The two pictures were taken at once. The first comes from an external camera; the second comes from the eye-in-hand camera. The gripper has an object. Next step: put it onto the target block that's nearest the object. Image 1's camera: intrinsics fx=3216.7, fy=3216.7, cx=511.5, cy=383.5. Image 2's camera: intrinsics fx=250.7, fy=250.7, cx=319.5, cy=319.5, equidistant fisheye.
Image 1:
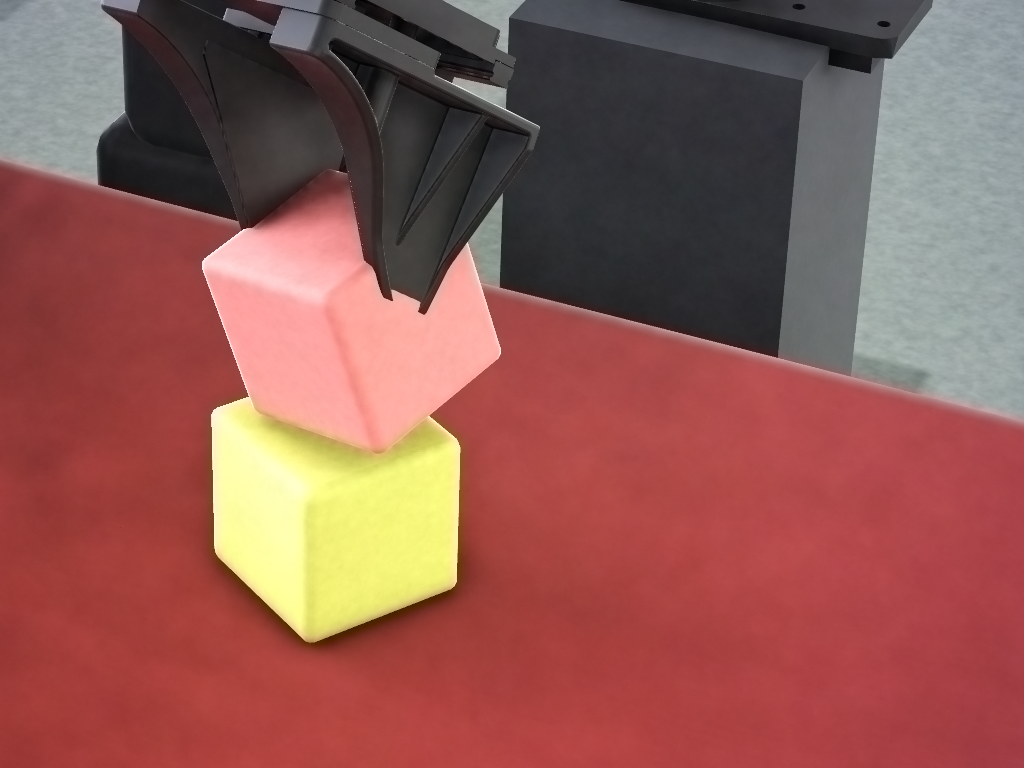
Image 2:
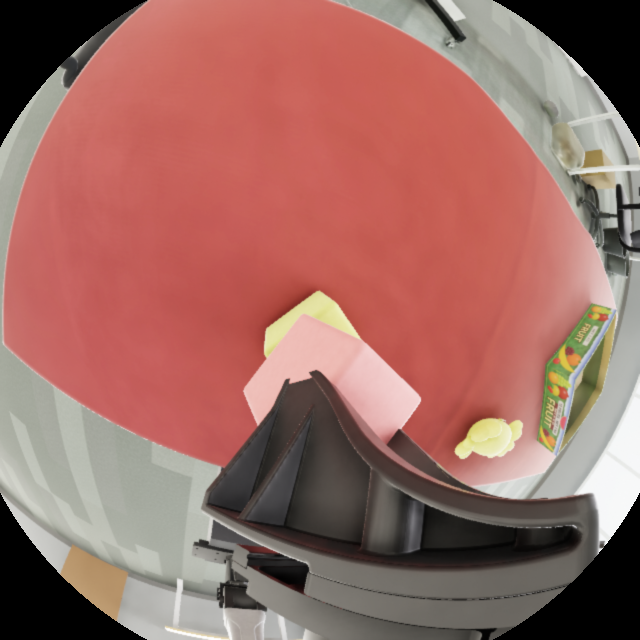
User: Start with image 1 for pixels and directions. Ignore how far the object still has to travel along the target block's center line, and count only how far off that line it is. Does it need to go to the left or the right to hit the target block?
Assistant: left

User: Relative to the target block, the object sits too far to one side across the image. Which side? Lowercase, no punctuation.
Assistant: right

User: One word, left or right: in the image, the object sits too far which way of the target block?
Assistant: right

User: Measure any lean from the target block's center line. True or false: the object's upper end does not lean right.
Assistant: true

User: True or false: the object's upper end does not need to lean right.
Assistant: false

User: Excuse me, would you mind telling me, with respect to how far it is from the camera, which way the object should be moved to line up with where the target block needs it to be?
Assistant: Nearer the camera

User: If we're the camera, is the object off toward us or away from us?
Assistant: away from us

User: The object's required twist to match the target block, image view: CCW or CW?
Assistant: CW
